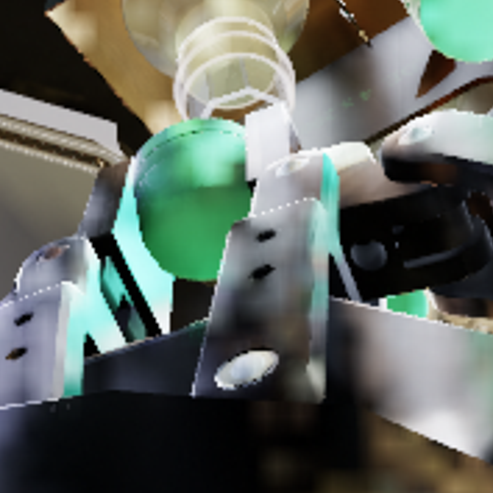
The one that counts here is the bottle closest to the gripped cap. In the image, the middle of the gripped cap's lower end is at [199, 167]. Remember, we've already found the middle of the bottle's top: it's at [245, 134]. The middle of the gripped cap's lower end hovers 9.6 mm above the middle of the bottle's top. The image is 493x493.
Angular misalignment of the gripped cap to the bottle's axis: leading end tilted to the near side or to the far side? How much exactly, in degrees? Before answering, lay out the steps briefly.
If it were straight, the gripped cap would be seen about 33° from end-on
It's seen about 45° from end-on
Its rear end leans 45 - 33 = 12° to the far side, so its leading end points to the near side
So: near side, 12°
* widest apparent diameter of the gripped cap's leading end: 134 px
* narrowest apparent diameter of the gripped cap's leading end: 95 px
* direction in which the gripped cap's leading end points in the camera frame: [-0.17, -0.60, 0.78]
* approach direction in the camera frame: [-0.11, -0.43, 0.89]
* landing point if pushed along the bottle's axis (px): [195, 141]
